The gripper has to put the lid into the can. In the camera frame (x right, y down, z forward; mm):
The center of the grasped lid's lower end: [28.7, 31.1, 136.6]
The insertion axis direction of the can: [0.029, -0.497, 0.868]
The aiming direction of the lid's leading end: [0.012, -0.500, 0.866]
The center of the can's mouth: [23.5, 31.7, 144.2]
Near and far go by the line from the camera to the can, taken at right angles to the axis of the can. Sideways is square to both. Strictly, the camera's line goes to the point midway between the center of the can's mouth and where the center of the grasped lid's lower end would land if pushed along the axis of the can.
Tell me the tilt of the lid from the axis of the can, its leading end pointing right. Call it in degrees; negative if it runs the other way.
-1
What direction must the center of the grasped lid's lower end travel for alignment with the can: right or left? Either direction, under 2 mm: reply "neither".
Left
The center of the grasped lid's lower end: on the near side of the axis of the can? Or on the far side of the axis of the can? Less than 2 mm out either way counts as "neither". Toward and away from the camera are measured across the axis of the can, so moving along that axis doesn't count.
Near side
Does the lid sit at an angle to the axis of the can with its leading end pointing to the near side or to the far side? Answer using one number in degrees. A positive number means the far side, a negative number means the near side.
0
